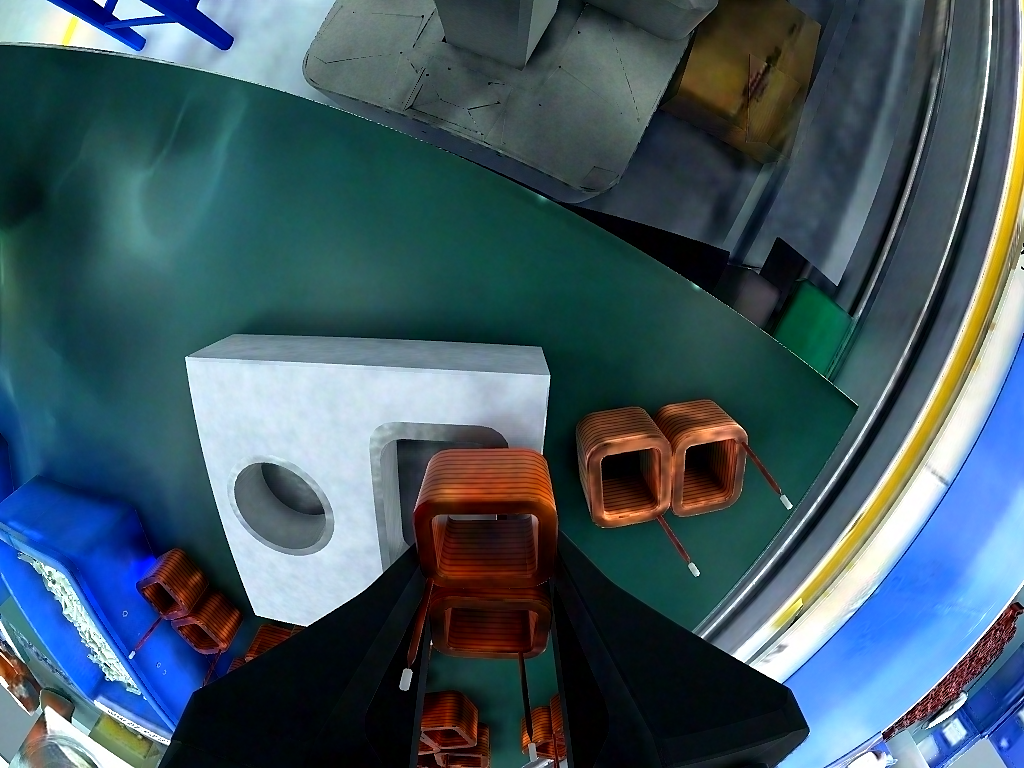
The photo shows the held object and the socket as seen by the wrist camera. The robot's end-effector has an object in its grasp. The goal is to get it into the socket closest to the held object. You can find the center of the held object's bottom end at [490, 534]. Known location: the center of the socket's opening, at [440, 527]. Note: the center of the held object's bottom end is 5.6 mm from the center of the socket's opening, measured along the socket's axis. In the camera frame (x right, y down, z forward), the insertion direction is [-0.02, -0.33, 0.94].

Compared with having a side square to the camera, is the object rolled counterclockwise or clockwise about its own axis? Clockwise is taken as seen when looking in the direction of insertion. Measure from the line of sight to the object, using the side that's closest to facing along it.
counterclockwise
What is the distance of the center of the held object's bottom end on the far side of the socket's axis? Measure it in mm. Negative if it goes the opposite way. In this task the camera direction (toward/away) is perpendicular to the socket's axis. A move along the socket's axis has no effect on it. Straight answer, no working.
-4.0
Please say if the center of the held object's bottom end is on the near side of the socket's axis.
yes
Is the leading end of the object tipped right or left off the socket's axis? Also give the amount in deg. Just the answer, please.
0°
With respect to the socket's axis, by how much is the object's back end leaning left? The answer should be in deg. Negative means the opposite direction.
0
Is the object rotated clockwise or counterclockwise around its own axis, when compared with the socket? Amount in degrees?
counterclockwise, 3°
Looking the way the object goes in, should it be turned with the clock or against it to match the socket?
With it
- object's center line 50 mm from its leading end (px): [485, 695]
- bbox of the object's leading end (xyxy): [428, 447, 548, 601]
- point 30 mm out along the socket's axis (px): [425, 604]
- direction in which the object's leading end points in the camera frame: [-0.02, -0.33, 0.94]
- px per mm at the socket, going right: 3.5
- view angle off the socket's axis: 39°
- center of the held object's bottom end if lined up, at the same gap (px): [438, 539]
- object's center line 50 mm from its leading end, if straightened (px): [485, 695]
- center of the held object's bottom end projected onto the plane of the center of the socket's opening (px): [491, 522]
